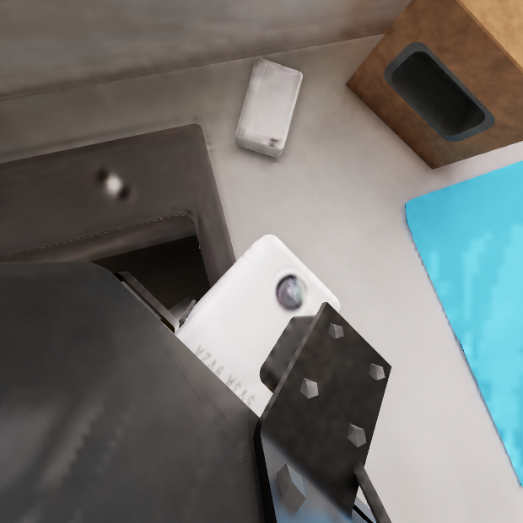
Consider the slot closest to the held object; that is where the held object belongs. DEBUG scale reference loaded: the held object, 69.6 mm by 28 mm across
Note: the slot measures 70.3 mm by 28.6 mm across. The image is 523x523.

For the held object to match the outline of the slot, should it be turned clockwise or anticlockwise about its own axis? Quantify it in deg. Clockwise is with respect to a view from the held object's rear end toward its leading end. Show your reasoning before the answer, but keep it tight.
Across its leading end, its midline runs from (268, 235) to (331, 300)
Matched to the slot, that would run from (268, 235) to (330, 300)
So it's rolled about 2° anticlockwise
=> 2 degrees clockwise
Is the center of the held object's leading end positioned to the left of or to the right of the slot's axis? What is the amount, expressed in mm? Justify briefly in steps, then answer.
Leading end at (300, 268), slot at (435, 97)
Gap along the axis ≈ 161.3 mm
Pushed straight in, it lands at (438, 98)
Its miss has a component of 3.5 px to the right
Scale that way ≈ 1.46 px/mm
Offset = 3.5 / 1.46 = 2.4 mm
=> 2.4 mm right
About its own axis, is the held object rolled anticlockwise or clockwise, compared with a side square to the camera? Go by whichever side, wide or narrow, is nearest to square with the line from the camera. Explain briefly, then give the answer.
Across its leading end, its midline runs from (268, 235) to (331, 300)
Square to the camera, that would run from (264, 240) to (340, 299)
So it's rolled about 19° clockwise
=> Clockwise
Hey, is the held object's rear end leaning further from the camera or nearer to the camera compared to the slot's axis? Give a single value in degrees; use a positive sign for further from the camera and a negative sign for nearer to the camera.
-18
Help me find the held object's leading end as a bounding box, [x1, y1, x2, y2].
[263, 231, 342, 300]
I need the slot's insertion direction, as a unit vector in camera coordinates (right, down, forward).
[0.64, -0.76, 0.06]
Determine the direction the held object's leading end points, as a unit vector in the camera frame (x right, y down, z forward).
[0.66, -0.67, 0.35]
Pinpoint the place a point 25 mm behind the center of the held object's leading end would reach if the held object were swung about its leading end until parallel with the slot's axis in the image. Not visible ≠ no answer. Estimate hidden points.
(277, 296)
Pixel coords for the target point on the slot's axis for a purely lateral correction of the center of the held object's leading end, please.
(297, 265)
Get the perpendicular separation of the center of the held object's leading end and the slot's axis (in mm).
2.4
